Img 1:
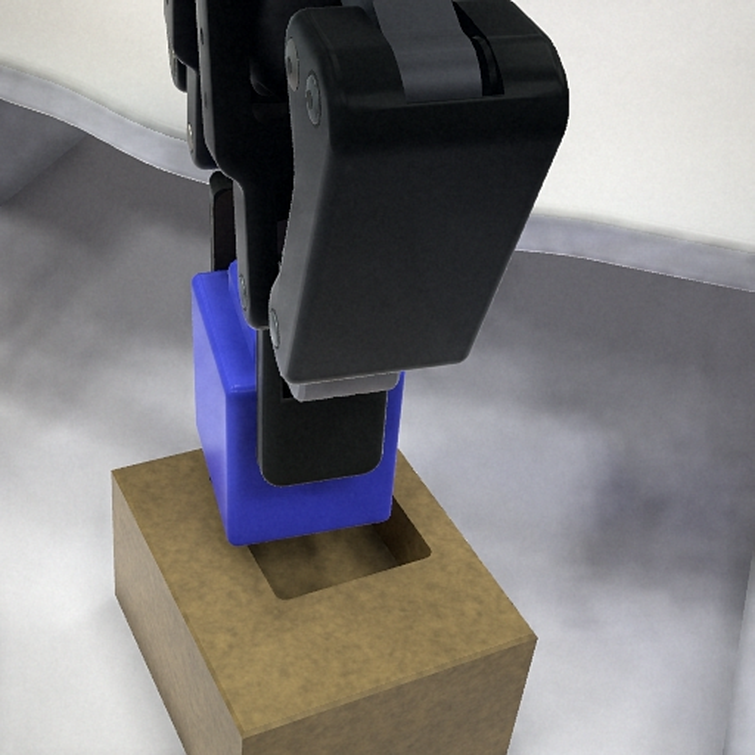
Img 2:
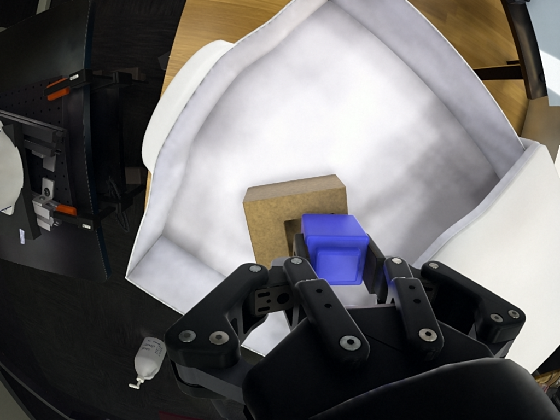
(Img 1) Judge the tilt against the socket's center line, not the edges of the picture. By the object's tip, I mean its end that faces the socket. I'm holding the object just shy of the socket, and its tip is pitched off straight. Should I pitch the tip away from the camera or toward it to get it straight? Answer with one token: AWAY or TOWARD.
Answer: TOWARD
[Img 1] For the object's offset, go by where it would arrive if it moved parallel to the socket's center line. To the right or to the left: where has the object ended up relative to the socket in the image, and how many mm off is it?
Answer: To the left, 6 mm
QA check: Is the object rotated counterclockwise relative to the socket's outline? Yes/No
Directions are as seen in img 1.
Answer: No
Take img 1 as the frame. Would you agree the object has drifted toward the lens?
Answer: No
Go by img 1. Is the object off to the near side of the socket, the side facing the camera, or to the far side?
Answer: far
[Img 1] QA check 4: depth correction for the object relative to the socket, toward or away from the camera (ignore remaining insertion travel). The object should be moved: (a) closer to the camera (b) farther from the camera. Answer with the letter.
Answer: a
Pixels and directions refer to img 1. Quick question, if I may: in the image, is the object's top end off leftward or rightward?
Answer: It is off 2.1° leftward.
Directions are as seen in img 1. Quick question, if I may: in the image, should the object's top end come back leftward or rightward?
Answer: It should come back 2.1° rightward.
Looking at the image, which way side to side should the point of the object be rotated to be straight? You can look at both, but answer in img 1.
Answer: Left
